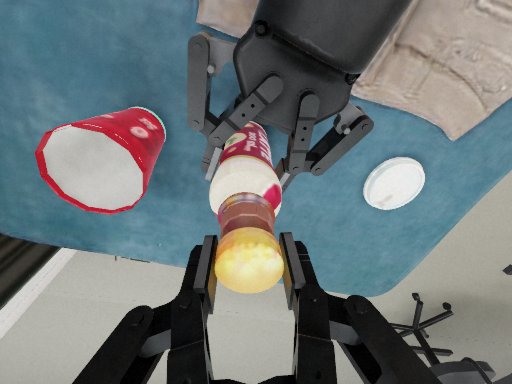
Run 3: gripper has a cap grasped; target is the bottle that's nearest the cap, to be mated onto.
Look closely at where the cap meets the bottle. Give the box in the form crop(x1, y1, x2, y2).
crop(190, 190, 310, 310)
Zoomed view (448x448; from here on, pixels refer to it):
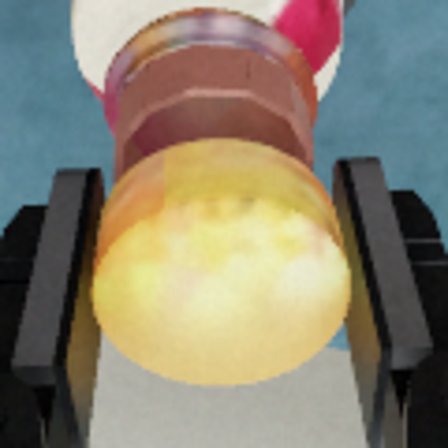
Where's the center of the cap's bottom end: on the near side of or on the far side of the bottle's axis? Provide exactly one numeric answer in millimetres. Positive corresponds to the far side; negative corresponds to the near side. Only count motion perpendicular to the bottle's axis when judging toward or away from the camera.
9
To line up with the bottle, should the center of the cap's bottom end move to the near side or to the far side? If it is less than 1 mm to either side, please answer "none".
near side
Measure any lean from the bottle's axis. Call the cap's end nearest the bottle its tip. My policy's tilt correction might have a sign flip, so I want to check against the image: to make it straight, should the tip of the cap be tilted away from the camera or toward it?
The tip should be tilted toward the camera.
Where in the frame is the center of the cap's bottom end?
(217, 229)
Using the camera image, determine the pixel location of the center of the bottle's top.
(214, 168)
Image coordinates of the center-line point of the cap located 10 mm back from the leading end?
(219, 272)
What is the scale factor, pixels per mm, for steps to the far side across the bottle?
4.6
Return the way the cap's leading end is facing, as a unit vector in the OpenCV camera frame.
[-0.05, -0.43, 0.90]
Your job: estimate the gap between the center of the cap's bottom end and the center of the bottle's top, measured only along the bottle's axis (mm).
4
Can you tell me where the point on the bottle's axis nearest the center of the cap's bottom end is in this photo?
(214, 187)
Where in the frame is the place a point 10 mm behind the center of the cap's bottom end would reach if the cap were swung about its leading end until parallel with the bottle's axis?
(219, 277)
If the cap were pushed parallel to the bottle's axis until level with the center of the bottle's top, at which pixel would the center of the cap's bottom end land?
(216, 209)
